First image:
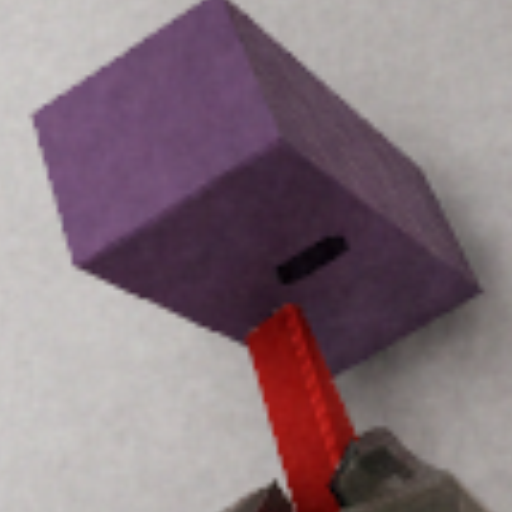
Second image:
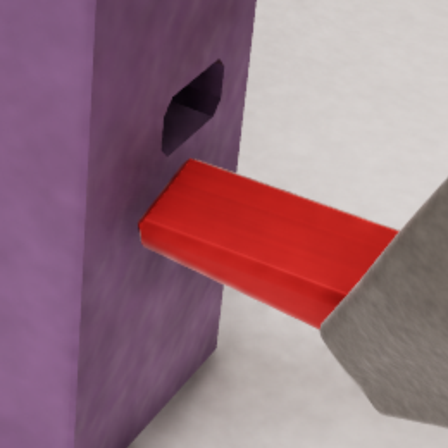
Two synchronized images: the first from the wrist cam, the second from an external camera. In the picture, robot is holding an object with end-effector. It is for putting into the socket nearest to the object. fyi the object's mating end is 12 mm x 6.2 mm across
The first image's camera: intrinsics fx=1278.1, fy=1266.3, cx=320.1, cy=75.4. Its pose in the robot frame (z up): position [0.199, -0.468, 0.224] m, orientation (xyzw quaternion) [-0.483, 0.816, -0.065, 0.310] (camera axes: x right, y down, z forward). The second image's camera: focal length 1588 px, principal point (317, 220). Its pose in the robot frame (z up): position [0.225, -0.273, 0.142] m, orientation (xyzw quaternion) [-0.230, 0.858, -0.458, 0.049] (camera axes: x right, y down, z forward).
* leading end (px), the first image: (271, 318)
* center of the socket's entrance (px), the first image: (311, 259)
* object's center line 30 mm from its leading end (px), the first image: (332, 486)
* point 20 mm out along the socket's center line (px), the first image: (355, 367)
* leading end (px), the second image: (160, 197)
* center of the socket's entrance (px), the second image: (193, 107)
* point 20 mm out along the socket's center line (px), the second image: (350, 166)
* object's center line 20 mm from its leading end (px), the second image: (322, 265)
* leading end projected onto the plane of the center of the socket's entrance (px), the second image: (136, 188)
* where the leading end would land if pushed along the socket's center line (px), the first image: (265, 302)
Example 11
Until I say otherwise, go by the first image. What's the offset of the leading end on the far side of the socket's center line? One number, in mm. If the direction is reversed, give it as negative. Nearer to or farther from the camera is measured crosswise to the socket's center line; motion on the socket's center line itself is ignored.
+8.3
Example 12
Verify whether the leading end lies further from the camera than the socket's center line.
yes
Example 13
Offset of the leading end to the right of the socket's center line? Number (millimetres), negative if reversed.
-9.6
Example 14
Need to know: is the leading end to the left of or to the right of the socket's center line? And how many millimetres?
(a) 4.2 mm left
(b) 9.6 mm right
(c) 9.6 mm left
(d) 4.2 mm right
c
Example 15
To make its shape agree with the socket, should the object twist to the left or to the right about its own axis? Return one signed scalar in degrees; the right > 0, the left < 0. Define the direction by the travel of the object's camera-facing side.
+17
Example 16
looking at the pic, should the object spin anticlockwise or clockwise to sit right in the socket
clockwise
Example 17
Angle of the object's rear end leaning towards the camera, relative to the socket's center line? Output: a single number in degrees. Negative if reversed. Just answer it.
0
